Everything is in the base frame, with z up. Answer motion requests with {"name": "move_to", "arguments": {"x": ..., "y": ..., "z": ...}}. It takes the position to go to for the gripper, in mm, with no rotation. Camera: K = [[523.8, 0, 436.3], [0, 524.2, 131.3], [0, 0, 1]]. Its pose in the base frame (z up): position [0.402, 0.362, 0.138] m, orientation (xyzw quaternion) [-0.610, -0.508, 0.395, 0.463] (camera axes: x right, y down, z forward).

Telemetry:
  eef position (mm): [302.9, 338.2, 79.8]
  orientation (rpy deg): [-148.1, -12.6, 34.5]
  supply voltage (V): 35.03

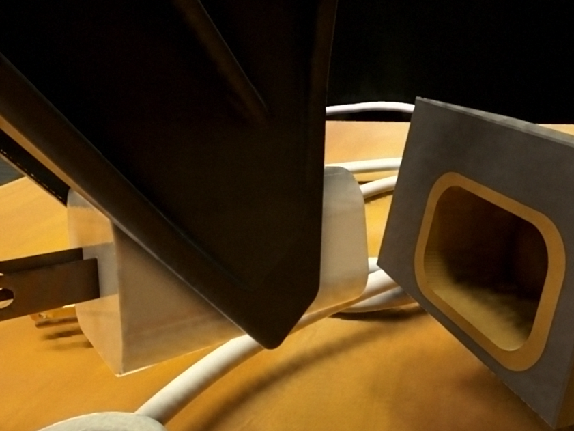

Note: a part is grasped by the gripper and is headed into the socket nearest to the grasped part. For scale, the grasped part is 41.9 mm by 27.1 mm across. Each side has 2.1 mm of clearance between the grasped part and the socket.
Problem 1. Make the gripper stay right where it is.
{"name": "move_to", "arguments": {"x": 302.9, "y": 338.2, "z": 79.8}}
